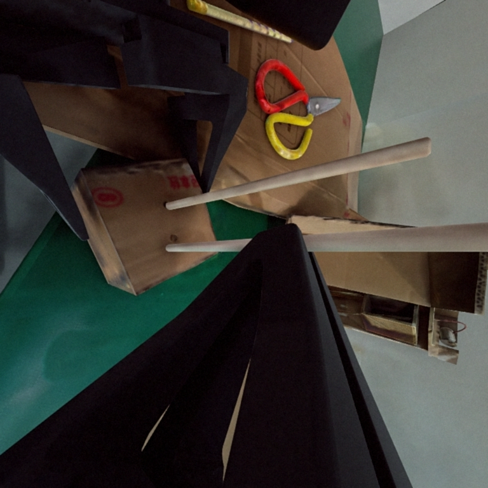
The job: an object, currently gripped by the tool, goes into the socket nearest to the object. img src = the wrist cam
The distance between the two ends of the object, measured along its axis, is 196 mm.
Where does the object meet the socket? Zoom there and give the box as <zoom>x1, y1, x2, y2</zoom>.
<zoom>110, 200, 210, 300</zoom>
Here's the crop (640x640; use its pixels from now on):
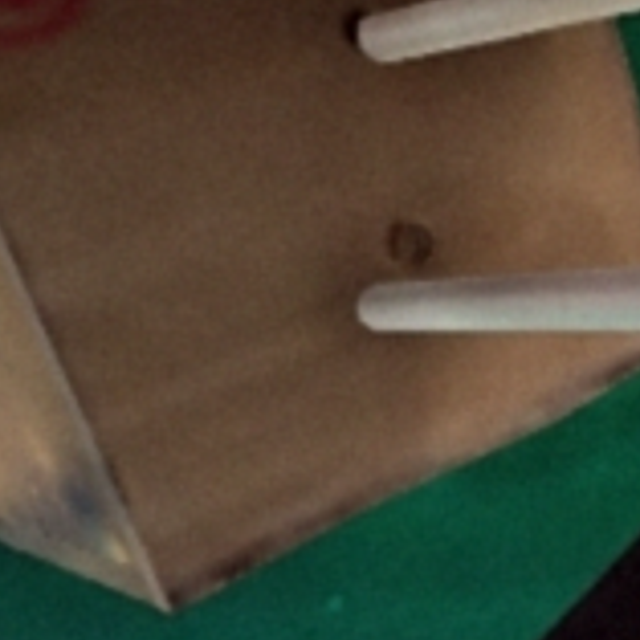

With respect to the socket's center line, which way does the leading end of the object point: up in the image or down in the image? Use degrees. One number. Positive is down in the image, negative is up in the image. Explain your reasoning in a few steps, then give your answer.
Leading end at (378, 307)
30 mm back along its center line: (500, 302)
If it were straight, that would be at (528, 316)
The difference has a component of 14.0 px up in the image
At about 11.25 px/mm, that's 14.0 / 11.25 = 1.2 mm
Its back end leans asin(1.2 / 30) = 2° that way, so its leading end points down in the image
Answer: 2

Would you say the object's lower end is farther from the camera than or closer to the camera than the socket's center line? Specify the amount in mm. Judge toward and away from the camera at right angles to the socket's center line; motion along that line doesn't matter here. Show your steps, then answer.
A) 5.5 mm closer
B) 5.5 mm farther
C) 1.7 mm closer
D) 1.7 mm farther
Leading end at (378, 307), socket at (415, 243)
Gap along the axis ≈ 3.1 mm
Pushed straight in, it lands at (365, 306)
Its miss has a component of 48.1 px closer to the camera
Scale that way ≈ 8.81 px/mm
Offset = 48.1 / 8.81 = 5.5 mm
Answer: A

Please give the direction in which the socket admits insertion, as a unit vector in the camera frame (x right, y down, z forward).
[-0.71, -0.02, 0.70]

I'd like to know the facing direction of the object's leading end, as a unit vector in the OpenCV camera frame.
[-0.64, 0.03, 0.76]
